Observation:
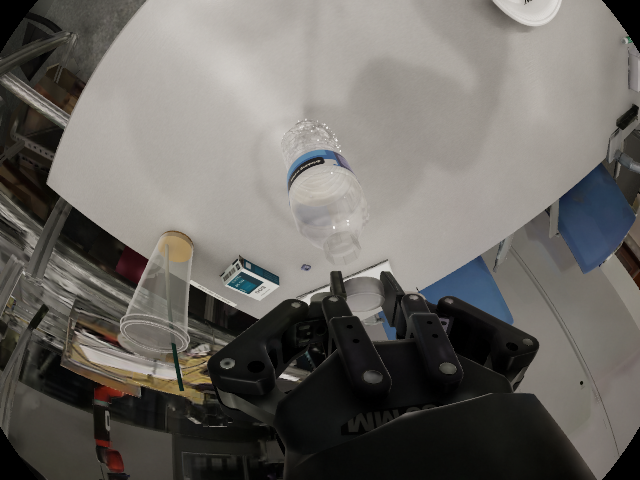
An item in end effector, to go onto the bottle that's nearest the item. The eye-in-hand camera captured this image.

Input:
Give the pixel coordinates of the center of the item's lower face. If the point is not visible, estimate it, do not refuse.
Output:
(360, 287)
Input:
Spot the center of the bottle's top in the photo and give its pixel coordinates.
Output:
(343, 254)
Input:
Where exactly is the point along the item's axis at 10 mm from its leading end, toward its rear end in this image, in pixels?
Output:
(362, 300)
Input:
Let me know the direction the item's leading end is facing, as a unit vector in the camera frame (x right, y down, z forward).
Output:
[0.00, -0.77, 0.64]
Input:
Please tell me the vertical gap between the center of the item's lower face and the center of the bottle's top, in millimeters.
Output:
19 mm
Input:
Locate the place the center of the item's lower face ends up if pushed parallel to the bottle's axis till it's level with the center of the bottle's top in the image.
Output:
(353, 265)
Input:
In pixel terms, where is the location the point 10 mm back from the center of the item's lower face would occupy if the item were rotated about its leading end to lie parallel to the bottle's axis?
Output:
(365, 299)
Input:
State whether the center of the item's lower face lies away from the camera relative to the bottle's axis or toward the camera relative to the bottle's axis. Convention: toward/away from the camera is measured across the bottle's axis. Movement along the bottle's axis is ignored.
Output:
Away
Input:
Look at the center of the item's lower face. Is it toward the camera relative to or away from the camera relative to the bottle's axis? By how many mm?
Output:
Away, 15 mm
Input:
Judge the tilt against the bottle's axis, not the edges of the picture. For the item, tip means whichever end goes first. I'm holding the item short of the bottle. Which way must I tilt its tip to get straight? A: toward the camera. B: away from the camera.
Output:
B
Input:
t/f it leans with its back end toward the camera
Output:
false
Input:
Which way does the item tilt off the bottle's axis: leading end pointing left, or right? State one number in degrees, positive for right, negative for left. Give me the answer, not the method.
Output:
11
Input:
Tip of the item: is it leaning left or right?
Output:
Right.
